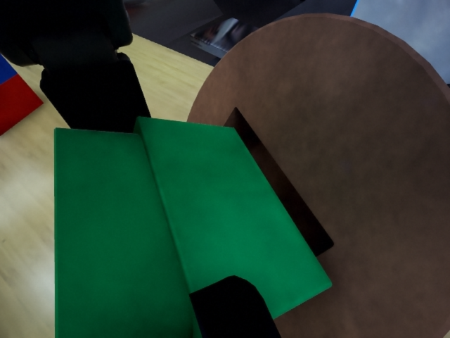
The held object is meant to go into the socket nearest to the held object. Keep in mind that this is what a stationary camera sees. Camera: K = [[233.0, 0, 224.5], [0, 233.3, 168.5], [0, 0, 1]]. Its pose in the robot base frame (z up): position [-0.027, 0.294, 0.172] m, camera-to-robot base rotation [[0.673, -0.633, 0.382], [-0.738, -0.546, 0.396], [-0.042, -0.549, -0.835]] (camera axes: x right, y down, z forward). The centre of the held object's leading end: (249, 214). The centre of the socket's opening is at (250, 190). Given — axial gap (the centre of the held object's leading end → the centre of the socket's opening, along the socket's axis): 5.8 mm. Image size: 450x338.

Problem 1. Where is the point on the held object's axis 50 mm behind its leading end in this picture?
(97, 239)
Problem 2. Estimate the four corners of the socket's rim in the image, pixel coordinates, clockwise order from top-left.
(235, 105), (335, 244), (267, 287), (202, 159)
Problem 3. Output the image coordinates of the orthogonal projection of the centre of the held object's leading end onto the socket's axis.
(239, 190)
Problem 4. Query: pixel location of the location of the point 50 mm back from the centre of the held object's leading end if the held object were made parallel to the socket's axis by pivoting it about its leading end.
(99, 240)
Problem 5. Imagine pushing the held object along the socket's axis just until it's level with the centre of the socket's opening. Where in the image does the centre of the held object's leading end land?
(260, 212)
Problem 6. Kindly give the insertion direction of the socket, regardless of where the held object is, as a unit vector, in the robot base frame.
[0.76, -0.32, -0.56]
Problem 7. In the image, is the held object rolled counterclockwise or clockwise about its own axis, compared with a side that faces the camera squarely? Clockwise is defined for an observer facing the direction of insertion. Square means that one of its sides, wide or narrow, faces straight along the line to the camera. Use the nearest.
counterclockwise
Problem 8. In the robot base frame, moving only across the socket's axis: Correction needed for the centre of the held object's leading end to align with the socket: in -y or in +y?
+y
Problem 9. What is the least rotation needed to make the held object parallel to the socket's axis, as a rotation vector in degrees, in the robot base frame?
[2, 2, 1]
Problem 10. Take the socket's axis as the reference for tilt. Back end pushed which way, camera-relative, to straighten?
Toward the camera.
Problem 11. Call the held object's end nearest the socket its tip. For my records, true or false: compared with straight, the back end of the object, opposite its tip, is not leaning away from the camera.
False
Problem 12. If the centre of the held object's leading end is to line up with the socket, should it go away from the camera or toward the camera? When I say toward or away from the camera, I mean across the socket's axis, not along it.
away
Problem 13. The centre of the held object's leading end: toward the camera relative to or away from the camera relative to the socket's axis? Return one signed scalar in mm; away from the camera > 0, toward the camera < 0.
-4
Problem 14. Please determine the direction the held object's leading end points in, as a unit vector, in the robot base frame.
[0.77, -0.36, -0.52]
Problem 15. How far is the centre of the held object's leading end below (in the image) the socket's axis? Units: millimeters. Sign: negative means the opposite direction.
9
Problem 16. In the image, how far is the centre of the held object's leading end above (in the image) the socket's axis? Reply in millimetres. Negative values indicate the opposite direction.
-9
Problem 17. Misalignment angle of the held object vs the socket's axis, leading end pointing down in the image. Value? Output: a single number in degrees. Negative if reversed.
0.1
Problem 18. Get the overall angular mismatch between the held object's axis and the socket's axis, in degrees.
3.2°
